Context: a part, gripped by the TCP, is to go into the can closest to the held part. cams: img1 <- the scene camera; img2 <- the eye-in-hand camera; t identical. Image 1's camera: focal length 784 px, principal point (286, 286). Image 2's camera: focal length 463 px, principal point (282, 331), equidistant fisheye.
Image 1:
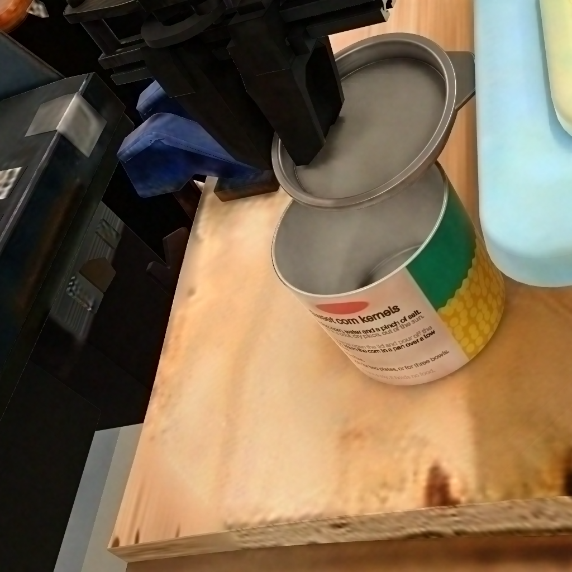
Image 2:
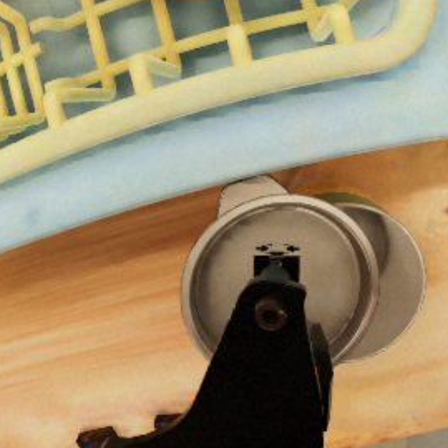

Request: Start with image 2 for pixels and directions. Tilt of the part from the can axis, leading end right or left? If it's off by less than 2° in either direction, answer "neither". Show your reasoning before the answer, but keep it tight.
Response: Leading end at (278, 287)
10 mm back along its center line: (285, 298)
If it were straight, that would be at (279, 299)
The difference has a component of 5.8 px right
At about 3.37 px/mm, that's 5.8 / 3.37 = 1.7 mm
Its back end leans asin(1.7 / 10) = 10° that way, so its leading end points left
=> Left
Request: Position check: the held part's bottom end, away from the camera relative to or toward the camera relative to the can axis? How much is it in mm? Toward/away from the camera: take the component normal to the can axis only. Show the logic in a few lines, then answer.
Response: Image 2: leading end at (278, 287), can at (343, 288)
Image 1: leading end at (371, 133), can at (354, 216)
Let g be the gap along the axis, d the offset away from image 2's camera, and s the offset to the right in image 2
s ≈ -20.8 mm
In image 2 it looks -8.2 mm out along the axis: 0.38 g + 0.91 d + 0.16 s = -8.2
In image 1 it looks 17.9 mm out along the axis: 0.76 g + 0.3 d - 0.57 s = 17.9
Solving: g = 12.1 mm, d = -10.4 mm
=> Toward, 10.4 mm
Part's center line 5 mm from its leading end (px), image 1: (363, 124)
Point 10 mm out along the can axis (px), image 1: (339, 196)
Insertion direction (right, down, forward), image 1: [0.50, 0.57, 0.66]
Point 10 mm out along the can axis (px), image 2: (348, 299)
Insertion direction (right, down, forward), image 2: [-0.02, -0.43, 0.90]
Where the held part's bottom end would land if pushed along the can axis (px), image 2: (278, 275)
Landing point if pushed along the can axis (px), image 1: (387, 159)
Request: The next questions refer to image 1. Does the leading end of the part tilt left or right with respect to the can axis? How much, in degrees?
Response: Right, 6°
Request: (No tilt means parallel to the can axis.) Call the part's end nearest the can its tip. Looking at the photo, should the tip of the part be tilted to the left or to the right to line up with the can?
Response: To the left.
